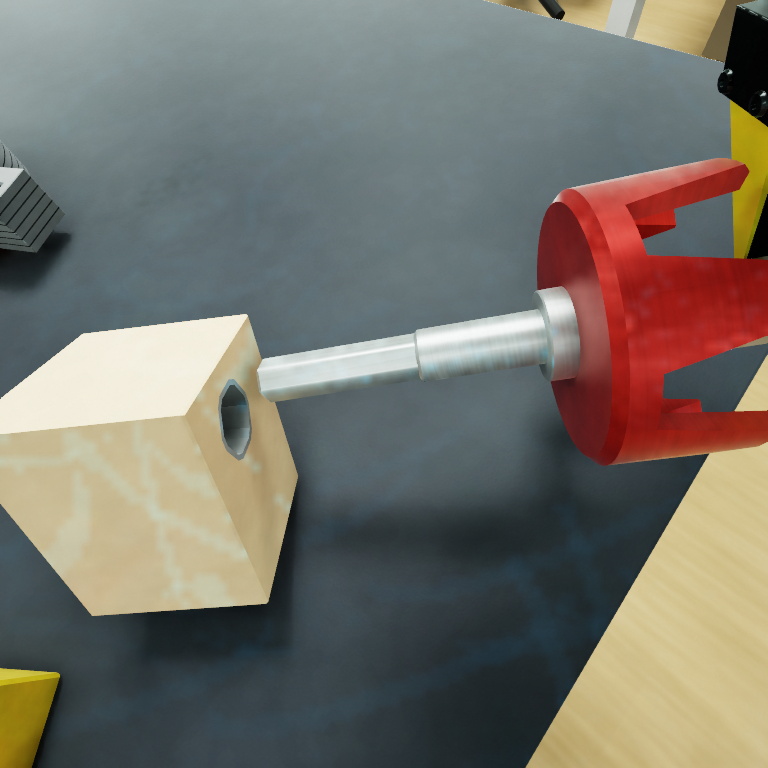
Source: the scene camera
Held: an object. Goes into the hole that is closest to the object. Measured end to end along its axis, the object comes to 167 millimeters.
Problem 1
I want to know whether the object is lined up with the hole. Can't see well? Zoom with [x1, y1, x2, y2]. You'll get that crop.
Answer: [140, 250, 400, 510]
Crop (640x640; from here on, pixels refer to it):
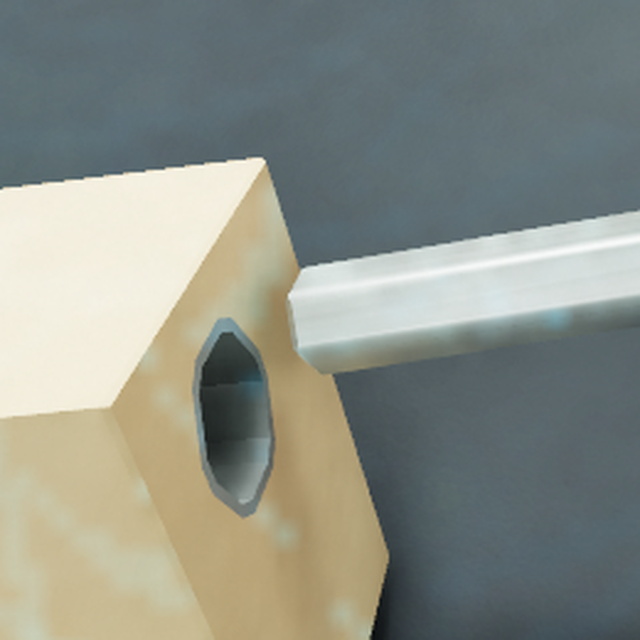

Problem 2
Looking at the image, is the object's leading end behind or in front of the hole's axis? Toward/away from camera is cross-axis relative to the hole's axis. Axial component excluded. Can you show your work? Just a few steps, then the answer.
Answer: Leading end at (306, 322), hole at (237, 417)
Gap along the axis ≈ 5.0 mm
Pushed straight in, it lands at (257, 328)
Its miss has a component of 29.1 px away from the viewer
Scale that way ≈ 4.12 px/mm
Offset = 29.1 / 4.12 = 7.1 mm
Answer: Behind

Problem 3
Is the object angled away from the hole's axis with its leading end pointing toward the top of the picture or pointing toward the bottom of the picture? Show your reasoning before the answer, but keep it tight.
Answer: Leading end at (306, 322)
20 mm back along its center line: (503, 291)
If it were straight, that would be at (507, 301)
The difference has a component of 9.6 px toward the top of the picture
At about 10.44 px/mm, that's 9.6 / 10.44 = 0.9 mm
Its rear end leans asin(0.9 / 20) = 3° that way, so its leading end points toward the bottom of the picture
Answer: Down

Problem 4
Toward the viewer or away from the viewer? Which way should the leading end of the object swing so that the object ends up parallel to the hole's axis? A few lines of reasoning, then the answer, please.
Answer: Leading end at (306, 322)
20 mm back along its center line: (503, 291)
If it were straight, that would be at (507, 301)
The difference has a component of 2.6 px toward the viewer
At about 1.71 px/mm, that's 2.6 / 1.71 = 1.5 mm
Its rear end leans asin(1.5 / 20) = 4° that way, so its leading end points away from the viewer
Answer: Toward

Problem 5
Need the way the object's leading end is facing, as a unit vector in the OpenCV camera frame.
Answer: [-0.98, 0.15, 0.15]

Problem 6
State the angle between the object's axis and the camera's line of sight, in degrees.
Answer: 67 degrees
